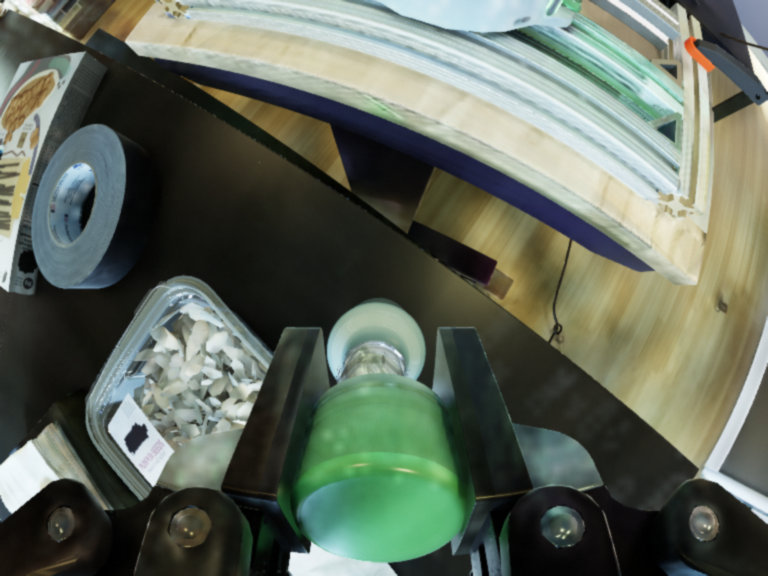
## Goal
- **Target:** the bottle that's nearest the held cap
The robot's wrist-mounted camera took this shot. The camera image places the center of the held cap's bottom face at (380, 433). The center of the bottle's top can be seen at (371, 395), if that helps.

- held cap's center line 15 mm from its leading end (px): (379, 495)
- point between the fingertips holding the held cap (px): (380, 366)
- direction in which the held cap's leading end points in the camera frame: [0.00, -0.25, 0.97]
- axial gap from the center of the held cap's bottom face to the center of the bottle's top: 36.6 mm
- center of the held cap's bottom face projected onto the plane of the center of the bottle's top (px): (381, 380)
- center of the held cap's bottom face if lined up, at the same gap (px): (365, 455)
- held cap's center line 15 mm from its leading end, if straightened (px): (379, 476)

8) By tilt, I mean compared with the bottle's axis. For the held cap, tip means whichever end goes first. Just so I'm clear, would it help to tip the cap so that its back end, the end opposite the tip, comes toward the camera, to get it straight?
Yes

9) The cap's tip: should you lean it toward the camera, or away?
away

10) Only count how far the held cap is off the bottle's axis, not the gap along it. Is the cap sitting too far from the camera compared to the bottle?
No
